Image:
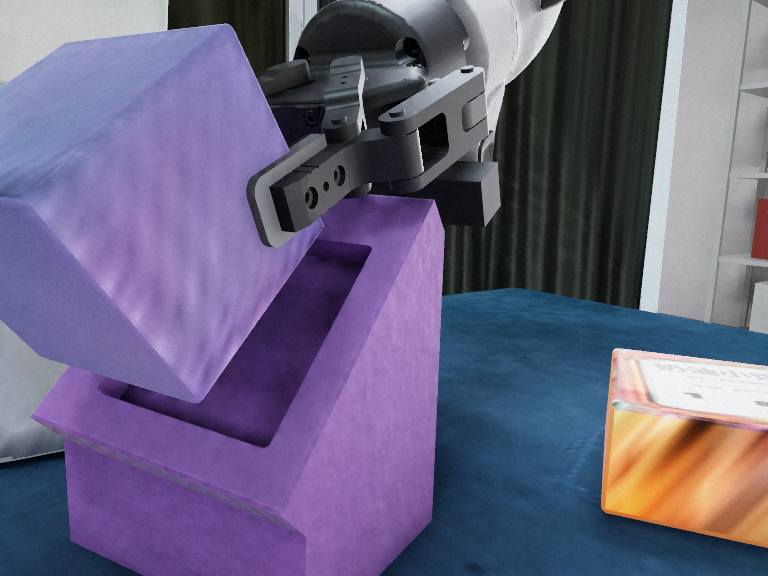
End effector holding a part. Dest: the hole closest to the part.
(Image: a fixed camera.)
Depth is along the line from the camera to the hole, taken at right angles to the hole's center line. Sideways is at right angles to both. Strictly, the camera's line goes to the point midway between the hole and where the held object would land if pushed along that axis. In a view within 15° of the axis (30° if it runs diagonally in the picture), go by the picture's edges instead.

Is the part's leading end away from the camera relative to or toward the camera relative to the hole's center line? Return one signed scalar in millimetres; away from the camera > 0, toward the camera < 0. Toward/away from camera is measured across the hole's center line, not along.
9.7
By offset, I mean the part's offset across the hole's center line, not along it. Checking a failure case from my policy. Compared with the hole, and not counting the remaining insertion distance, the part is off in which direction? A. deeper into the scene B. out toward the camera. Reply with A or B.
A
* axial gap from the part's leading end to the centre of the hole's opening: 13.1 mm
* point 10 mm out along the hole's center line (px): (220, 300)
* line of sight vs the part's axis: 56°
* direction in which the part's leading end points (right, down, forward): [0.27, 0.69, 0.68]
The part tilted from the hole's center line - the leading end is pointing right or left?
left
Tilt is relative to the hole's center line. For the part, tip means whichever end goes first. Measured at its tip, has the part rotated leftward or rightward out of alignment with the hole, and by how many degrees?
Leftward, 4°
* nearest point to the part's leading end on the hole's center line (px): (216, 294)
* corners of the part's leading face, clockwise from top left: (178, 213), (327, 227), (201, 407), (43, 360)
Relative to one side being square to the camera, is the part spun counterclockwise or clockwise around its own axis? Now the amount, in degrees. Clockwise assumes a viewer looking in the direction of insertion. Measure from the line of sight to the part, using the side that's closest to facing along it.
counterclockwise, 29°
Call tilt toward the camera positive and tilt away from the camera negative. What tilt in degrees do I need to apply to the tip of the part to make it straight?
-4°
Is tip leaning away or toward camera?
toward
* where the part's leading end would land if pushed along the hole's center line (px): (208, 315)
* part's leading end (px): (187, 292)
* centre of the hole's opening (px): (235, 318)
